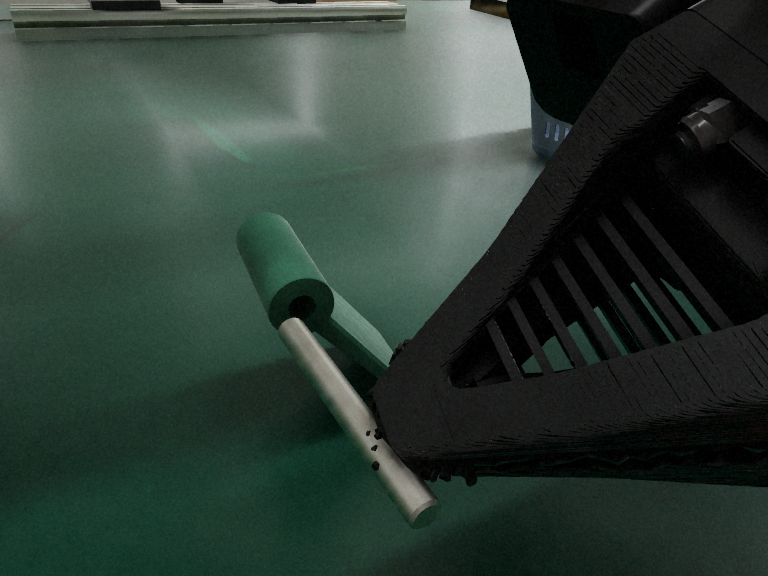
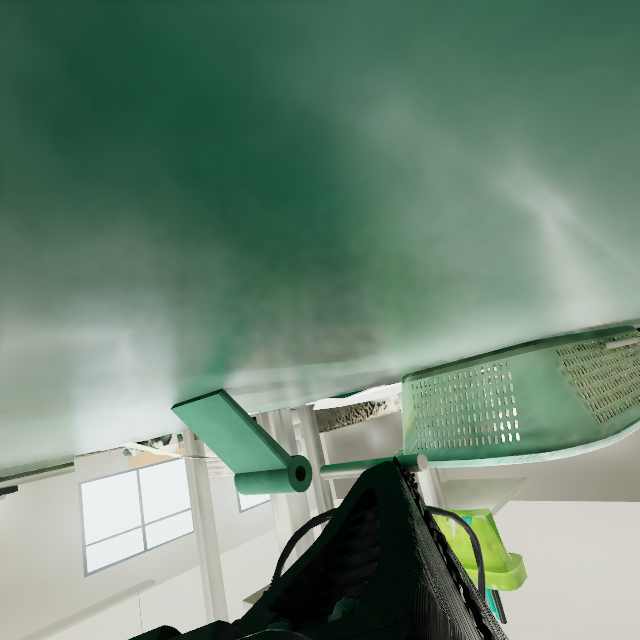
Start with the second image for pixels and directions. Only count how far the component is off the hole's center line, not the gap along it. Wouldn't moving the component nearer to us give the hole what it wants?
Yes

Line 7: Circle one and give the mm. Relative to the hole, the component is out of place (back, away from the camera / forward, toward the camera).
Back, away from the camera, 5.7 mm

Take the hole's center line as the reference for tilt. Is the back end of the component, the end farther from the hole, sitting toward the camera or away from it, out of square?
Toward the camera

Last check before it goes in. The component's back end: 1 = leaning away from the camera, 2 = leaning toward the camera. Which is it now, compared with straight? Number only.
2

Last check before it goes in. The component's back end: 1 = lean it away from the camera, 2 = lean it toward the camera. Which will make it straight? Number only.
1
